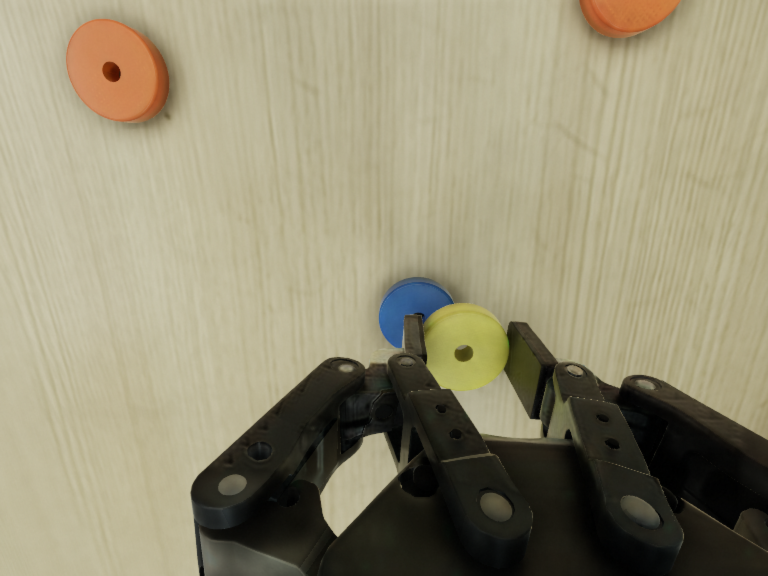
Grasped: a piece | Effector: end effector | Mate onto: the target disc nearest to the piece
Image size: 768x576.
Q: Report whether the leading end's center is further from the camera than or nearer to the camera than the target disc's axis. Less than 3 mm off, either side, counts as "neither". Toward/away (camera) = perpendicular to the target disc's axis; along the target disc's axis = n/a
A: further
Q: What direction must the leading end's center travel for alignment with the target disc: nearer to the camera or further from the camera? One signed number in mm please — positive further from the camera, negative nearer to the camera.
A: -5.7
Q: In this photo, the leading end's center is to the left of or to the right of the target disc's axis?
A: right
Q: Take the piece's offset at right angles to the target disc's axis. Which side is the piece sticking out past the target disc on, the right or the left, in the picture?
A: right
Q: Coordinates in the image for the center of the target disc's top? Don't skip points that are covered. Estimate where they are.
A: (417, 319)
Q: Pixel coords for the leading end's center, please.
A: (460, 341)
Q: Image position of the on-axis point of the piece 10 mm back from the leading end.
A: (464, 353)
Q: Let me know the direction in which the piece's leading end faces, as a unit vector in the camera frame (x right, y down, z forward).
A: [0.01, -0.34, 0.94]
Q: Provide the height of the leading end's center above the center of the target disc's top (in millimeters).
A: 20.0
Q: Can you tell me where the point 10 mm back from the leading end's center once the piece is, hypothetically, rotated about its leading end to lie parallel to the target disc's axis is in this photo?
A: (463, 352)
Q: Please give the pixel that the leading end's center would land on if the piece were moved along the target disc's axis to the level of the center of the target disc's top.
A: (453, 322)
